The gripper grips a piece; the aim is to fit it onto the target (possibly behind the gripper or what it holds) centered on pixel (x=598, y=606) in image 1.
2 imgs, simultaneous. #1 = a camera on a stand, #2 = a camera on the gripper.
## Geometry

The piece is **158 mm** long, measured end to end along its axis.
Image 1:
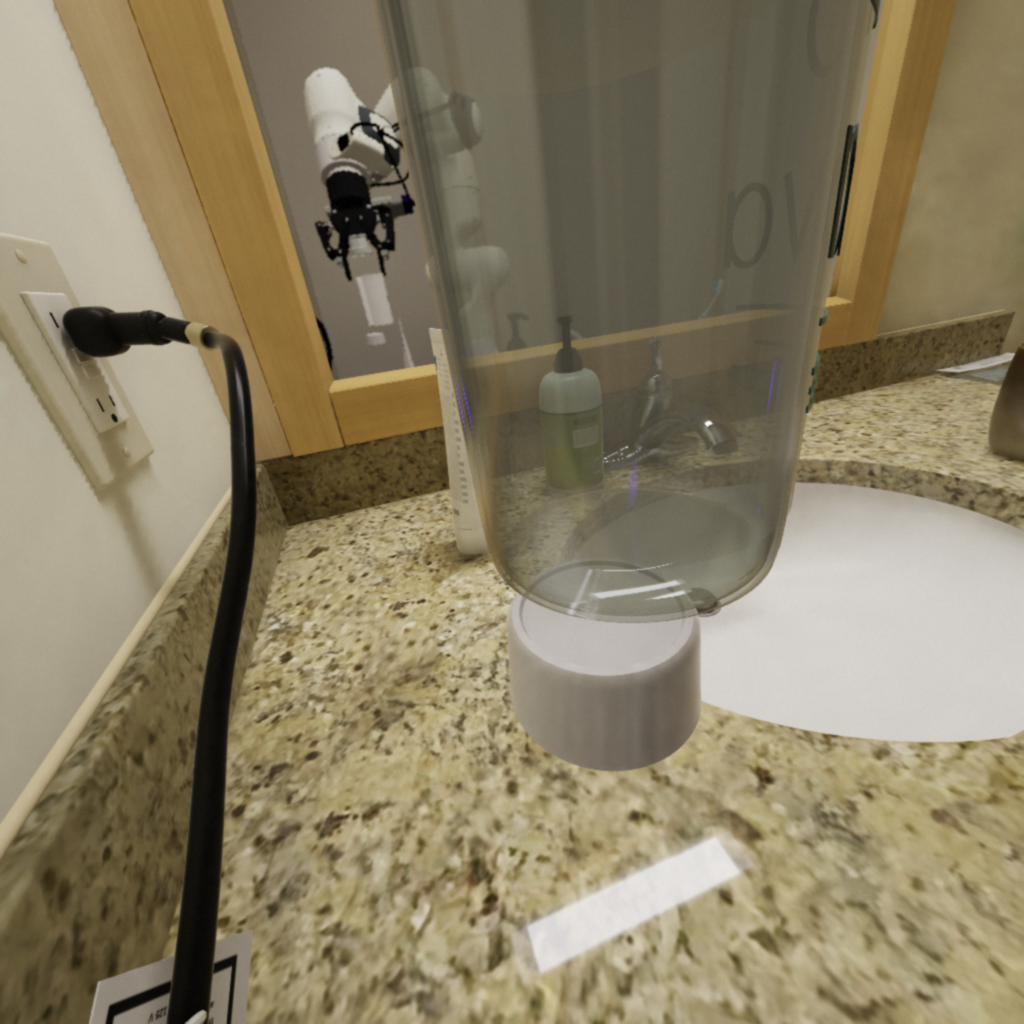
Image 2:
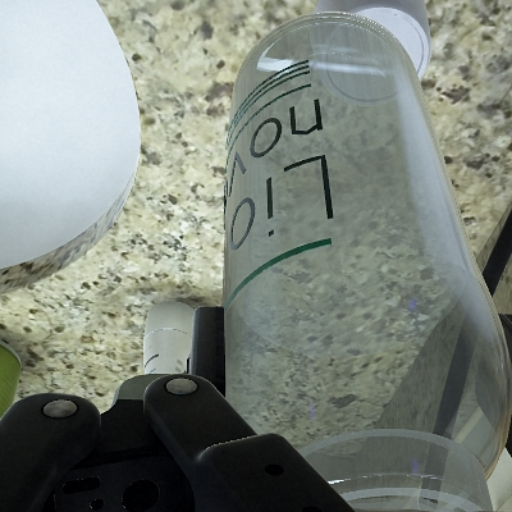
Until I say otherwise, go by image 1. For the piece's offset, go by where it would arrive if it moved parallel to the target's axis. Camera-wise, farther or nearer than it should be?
Farther
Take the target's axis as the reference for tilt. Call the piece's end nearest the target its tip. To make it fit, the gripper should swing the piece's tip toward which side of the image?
Left
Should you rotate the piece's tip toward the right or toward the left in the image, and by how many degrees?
Toward the left, 2°
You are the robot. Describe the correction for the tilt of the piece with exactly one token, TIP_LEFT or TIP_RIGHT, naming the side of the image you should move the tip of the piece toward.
TIP_LEFT
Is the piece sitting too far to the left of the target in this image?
No
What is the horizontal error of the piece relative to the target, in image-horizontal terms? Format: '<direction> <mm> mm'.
right 4.8 mm
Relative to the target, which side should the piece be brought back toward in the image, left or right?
Left
